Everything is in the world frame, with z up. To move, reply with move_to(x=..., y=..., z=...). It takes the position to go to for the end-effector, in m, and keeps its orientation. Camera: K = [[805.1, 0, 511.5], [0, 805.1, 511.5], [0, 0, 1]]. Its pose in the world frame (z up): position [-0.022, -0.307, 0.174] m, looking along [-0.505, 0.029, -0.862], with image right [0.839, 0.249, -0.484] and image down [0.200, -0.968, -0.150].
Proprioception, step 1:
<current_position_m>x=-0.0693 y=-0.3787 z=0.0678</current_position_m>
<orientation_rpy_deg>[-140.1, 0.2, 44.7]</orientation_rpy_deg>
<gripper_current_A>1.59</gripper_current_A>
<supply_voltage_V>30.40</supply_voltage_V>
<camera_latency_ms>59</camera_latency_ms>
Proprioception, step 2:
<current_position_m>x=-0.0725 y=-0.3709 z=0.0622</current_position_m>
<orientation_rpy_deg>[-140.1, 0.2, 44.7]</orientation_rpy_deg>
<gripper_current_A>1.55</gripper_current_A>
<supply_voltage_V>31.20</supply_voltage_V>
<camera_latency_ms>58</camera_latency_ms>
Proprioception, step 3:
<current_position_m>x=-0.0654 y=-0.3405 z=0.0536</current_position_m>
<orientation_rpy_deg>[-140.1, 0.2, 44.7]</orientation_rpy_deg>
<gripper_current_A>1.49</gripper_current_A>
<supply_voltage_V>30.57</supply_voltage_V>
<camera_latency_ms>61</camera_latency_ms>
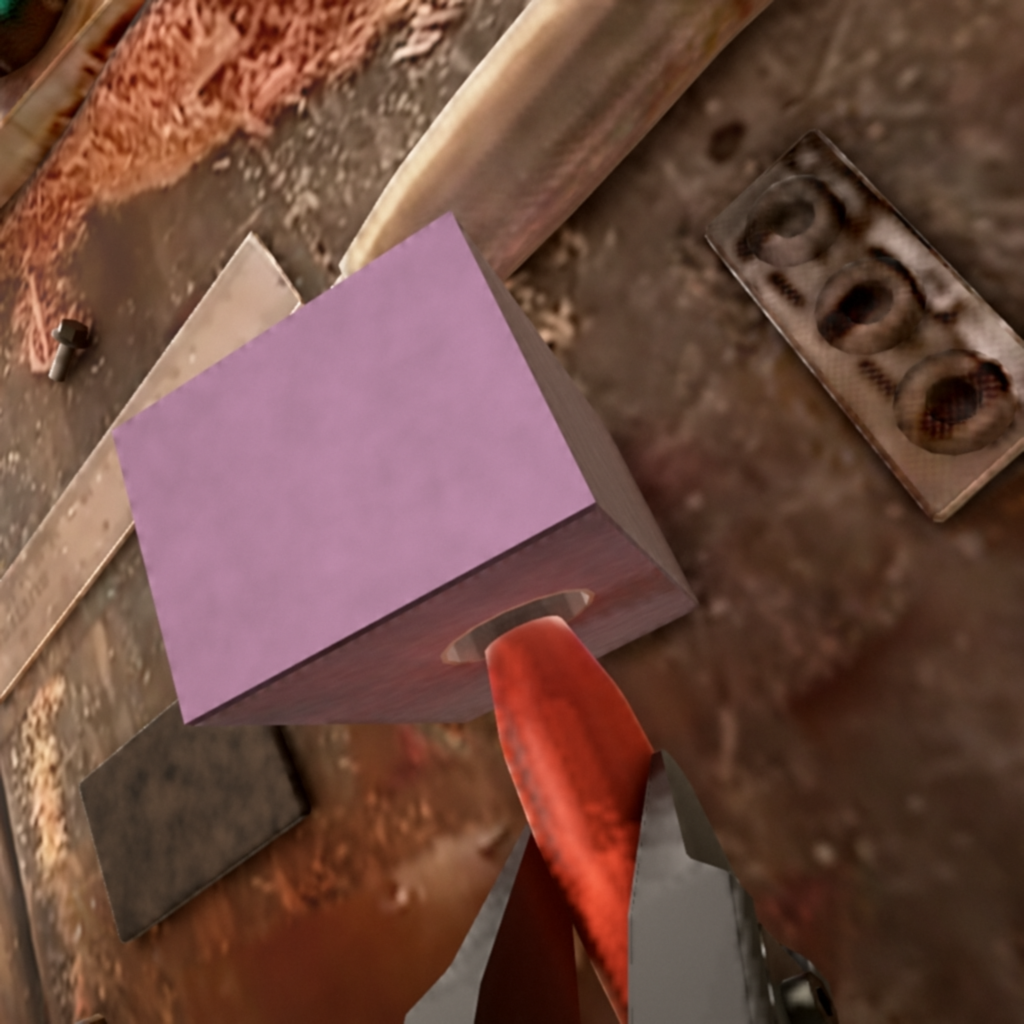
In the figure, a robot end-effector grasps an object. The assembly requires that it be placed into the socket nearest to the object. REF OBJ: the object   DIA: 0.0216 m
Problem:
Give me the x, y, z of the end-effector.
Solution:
x=-0.0654 y=-0.3405 z=0.0536

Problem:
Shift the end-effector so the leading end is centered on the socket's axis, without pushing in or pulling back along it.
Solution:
move_to(x=-0.0639, y=-0.3391, z=0.0584)

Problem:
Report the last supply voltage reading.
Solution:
30.57 V
